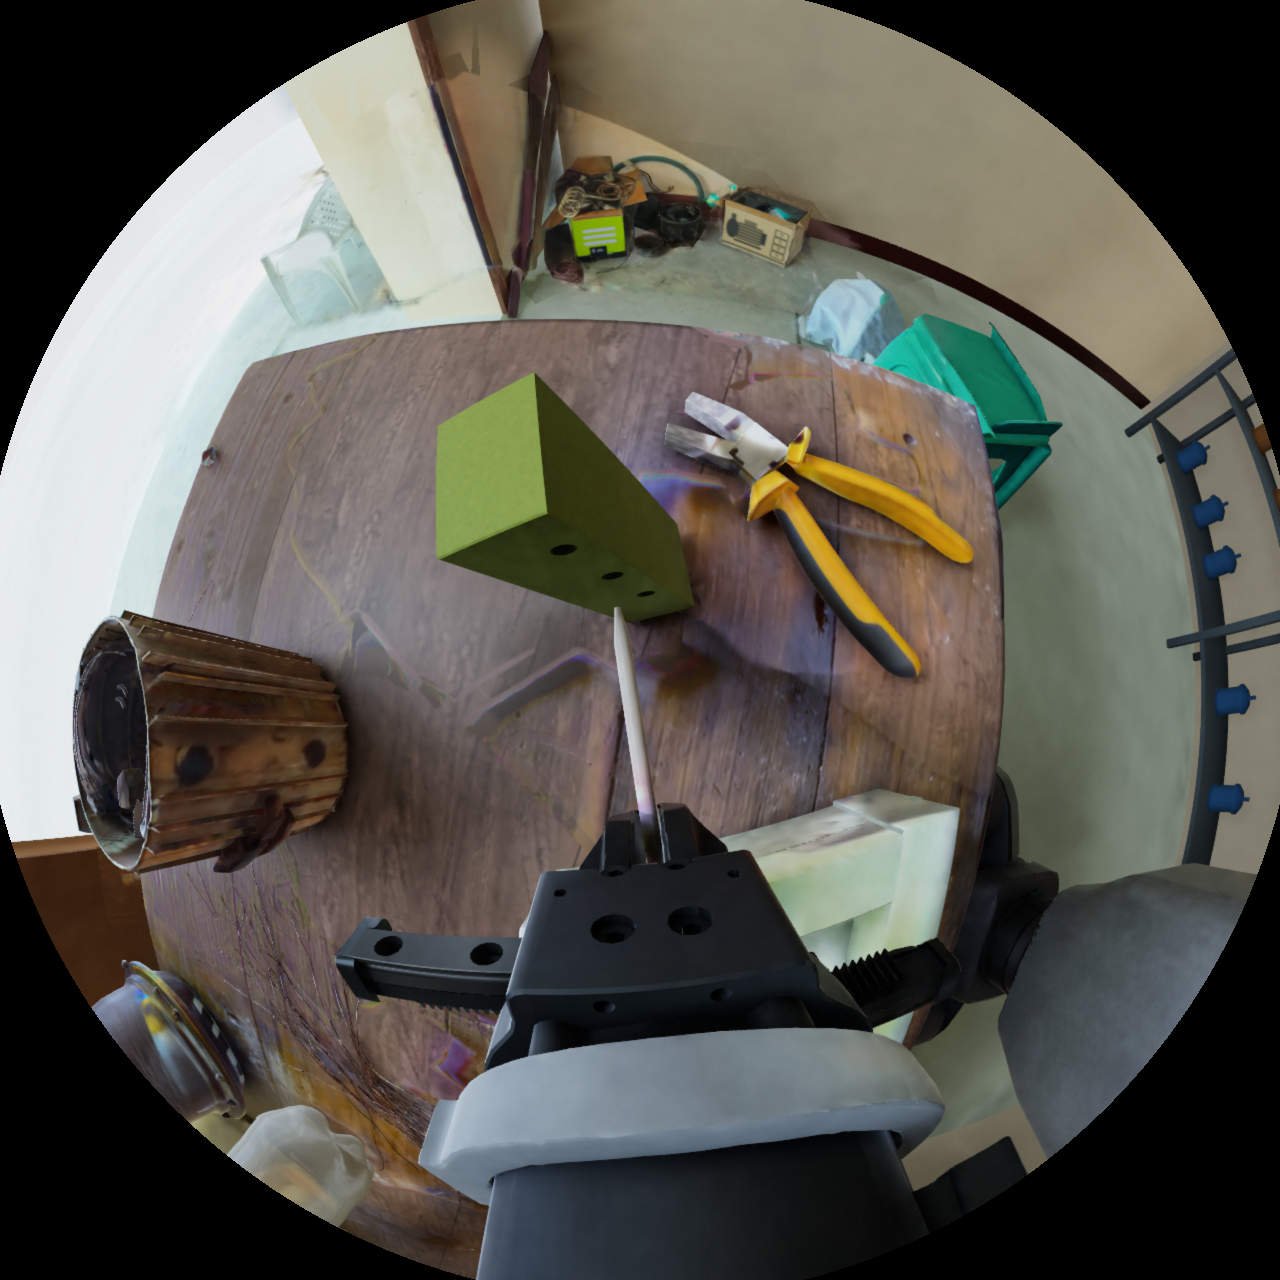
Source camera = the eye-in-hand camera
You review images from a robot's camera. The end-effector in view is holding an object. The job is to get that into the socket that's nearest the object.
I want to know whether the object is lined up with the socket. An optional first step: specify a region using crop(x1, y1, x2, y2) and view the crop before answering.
crop(530, 550, 650, 670)
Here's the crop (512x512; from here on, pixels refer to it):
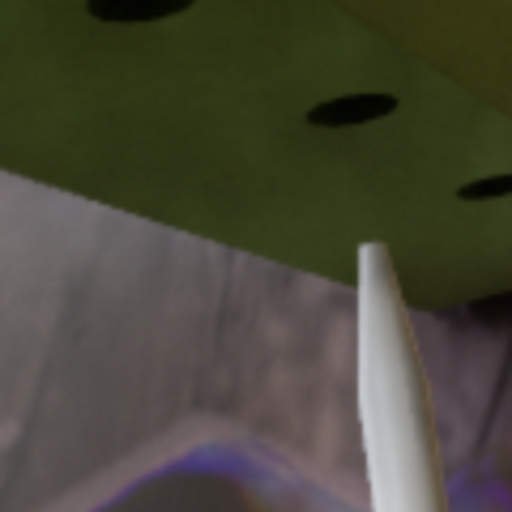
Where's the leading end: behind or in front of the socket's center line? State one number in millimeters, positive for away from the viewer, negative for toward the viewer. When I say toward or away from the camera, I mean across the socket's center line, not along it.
-1.6
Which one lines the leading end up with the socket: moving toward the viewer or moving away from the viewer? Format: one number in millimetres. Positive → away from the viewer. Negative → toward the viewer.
+1.6
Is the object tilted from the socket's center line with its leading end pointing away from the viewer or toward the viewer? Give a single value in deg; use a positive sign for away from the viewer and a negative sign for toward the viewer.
+4
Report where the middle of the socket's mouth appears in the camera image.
(351, 110)
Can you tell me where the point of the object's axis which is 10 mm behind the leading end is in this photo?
(391, 366)
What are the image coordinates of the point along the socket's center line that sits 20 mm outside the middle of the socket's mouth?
(391, 348)
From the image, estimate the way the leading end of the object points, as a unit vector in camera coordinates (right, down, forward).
[-0.16, -0.96, 0.24]
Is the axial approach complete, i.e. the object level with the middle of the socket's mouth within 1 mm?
no
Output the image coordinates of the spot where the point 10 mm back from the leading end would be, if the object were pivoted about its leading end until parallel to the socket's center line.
(393, 368)
